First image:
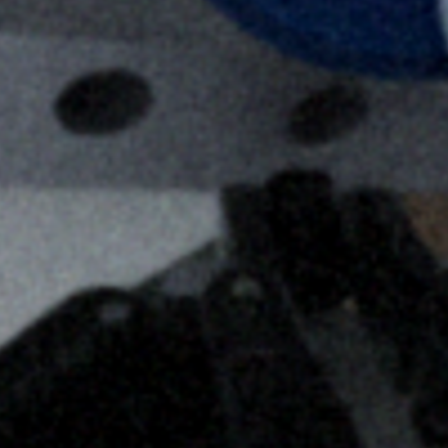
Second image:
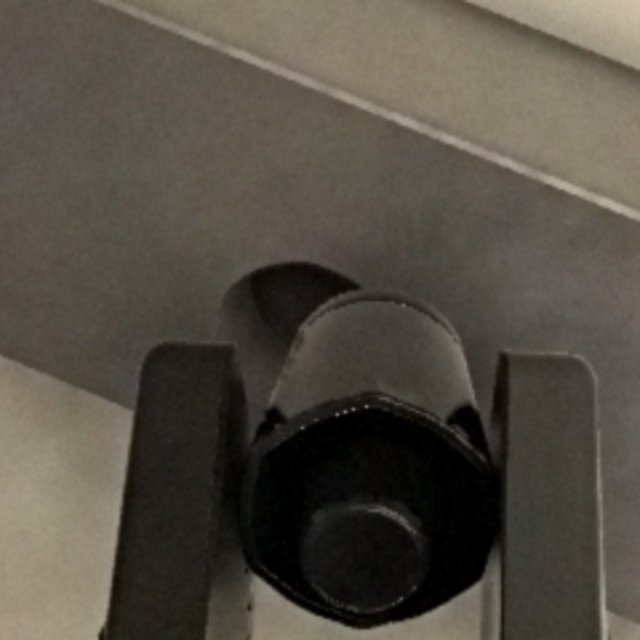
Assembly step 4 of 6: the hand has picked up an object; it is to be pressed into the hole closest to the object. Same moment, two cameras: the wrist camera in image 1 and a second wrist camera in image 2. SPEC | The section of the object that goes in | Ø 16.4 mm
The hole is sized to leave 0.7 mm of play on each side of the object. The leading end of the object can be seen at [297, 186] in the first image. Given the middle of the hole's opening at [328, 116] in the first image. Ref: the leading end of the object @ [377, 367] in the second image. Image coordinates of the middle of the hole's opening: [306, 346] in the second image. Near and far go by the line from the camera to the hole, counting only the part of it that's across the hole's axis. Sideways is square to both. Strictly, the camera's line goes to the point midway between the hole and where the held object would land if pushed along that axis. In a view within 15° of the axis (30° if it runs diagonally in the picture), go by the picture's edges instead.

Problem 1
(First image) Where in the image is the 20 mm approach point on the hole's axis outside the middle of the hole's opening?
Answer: [363, 195]
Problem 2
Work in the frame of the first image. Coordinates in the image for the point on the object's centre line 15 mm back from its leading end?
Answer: [304, 255]
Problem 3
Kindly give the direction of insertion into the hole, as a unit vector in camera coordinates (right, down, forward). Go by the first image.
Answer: [-0.25, -0.73, 0.64]
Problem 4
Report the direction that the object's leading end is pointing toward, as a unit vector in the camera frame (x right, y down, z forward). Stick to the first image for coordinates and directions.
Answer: [-0.04, -0.81, 0.59]
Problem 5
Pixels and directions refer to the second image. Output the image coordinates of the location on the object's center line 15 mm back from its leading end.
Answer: [370, 459]
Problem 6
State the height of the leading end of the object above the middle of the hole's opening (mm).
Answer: 11
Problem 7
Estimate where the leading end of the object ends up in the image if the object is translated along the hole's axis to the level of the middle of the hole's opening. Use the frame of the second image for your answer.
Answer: [406, 301]
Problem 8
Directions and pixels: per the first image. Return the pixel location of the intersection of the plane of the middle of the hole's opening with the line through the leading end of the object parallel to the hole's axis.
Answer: [280, 143]
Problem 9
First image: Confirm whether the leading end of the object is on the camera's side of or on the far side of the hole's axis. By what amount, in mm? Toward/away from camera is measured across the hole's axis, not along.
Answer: 2 mm to the far side
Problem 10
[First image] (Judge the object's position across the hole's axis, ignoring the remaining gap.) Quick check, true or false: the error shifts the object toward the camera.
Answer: False
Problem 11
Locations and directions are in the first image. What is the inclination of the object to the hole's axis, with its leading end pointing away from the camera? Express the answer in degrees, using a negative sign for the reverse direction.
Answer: -1
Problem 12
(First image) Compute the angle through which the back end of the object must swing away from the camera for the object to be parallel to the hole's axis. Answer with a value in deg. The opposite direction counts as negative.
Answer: -1
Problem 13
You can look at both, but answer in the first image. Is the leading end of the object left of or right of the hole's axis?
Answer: Left
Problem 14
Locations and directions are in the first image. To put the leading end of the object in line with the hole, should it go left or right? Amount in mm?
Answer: 11 mm right
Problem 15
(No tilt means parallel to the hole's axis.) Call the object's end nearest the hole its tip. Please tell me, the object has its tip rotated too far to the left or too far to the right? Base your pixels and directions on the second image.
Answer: Too far to the left.
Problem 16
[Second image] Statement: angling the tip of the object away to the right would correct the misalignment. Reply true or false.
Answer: true
